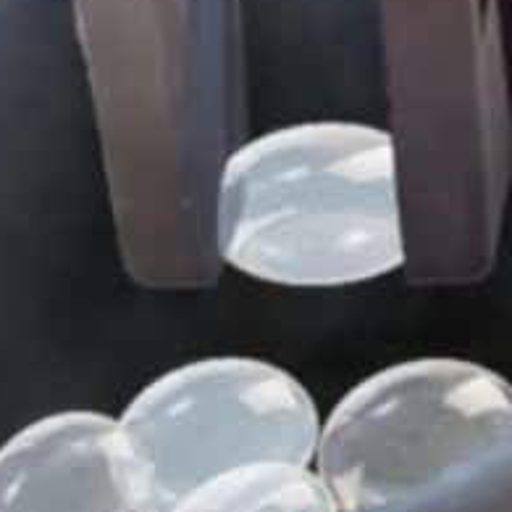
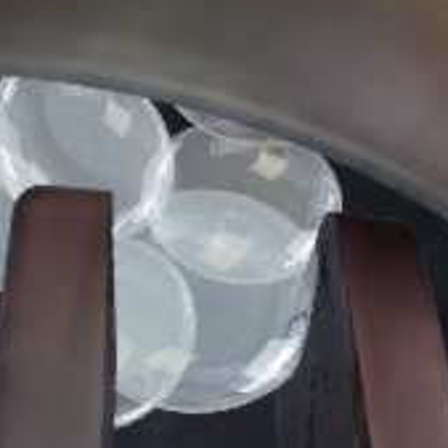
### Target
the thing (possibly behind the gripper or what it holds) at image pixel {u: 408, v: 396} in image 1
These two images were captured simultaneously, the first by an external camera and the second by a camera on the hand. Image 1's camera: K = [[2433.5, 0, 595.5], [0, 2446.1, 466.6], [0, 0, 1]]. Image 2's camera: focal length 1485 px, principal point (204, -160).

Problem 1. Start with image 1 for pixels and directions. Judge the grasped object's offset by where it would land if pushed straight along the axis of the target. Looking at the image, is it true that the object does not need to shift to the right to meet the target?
No
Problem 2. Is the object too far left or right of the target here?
left
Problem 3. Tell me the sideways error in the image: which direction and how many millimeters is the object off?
Left, 2.6 mm
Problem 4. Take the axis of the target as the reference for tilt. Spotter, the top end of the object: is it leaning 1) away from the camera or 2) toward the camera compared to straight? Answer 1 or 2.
1
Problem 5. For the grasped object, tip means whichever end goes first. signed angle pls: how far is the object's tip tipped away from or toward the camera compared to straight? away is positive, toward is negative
-6°
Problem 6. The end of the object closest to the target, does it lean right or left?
It leans left.
